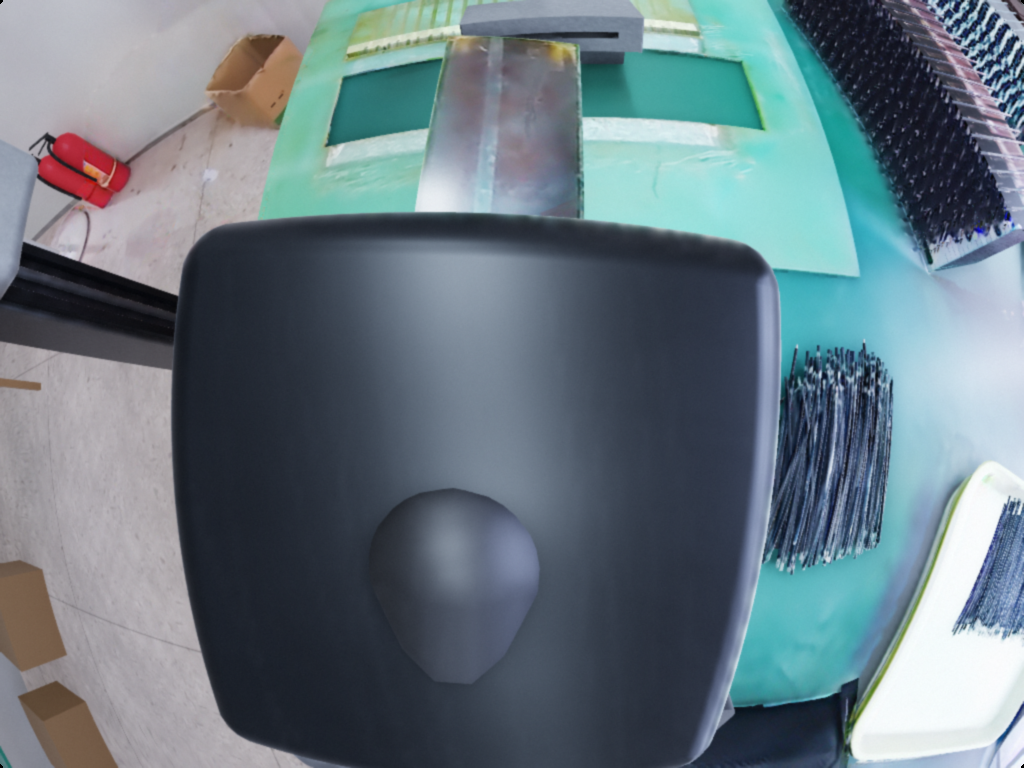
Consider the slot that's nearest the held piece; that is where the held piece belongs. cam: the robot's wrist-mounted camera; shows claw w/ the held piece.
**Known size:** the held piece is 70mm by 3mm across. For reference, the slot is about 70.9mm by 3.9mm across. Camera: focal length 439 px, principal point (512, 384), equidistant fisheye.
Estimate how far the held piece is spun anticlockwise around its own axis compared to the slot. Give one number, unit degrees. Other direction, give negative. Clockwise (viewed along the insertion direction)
-9.6
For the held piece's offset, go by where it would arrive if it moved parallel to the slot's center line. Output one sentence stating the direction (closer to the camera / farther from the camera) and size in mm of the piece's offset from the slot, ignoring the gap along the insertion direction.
The piece is 0.9 mm farther from the camera.
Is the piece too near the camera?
No
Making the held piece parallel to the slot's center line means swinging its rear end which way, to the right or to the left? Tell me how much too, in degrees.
3.9° right
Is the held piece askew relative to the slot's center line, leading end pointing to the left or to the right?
Right
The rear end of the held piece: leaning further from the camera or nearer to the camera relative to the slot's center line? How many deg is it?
19.9° further
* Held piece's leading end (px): (513, 39)
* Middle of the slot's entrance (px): (552, 35)
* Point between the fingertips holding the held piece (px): (488, 495)
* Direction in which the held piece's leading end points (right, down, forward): [0.05, -0.99, 0.11]
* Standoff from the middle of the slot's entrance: 0.7 mm
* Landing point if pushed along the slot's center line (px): (513, 39)
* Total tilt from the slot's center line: 20.3°
